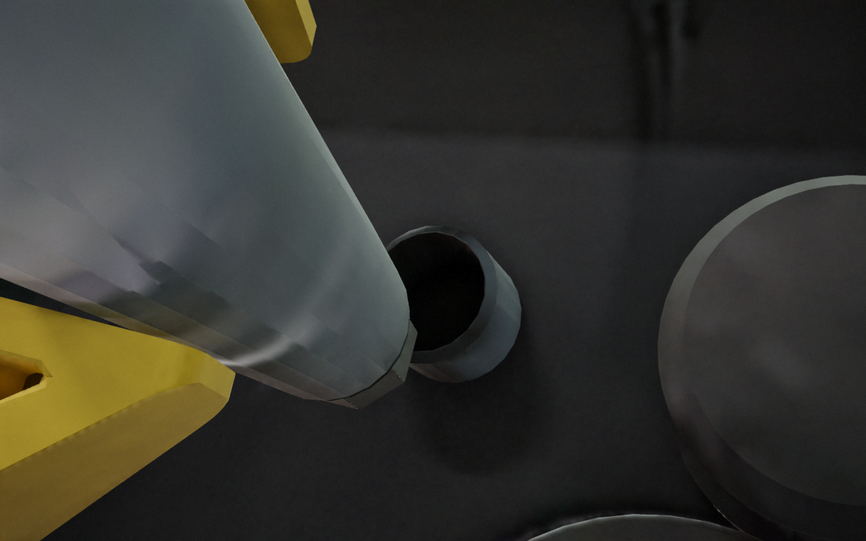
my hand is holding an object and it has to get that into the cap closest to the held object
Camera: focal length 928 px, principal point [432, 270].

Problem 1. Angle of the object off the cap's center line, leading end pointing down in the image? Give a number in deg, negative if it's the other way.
-3

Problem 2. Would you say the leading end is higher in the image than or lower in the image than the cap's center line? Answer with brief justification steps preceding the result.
Leading end at [351, 343], cap at [425, 290]
Gap along the axis ≈ 19.4 mm
Pushed straight in, it lands at [397, 369]
Its miss has a component of 76.4 px down in the image
Scale that way ≈ 5.47 px/mm
Offset = 76.4 / 5.47 = 14.0 mm
So: Lower

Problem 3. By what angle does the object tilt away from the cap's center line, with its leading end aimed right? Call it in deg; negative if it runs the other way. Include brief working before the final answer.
Leading end at [351, 343]
50 mm back along its center line: [260, 249]
If it were straight, that would be at [160, 232]
The difference has a component of 95.3 px right
At about 8.21 px/mm, that's 95.3 / 8.21 = 11.6 mm
Its back end leans asin(11.6 / 50) = 13° that way, so its leading end points left
So: -13

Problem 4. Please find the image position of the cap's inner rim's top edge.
[425, 232]

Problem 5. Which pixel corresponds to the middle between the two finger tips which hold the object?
[261, 178]

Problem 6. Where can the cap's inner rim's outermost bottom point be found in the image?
[425, 351]

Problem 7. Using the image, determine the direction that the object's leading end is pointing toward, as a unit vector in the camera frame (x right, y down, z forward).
[0.11, 0.27, 0.96]

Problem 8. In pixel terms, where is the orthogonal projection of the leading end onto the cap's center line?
[383, 255]
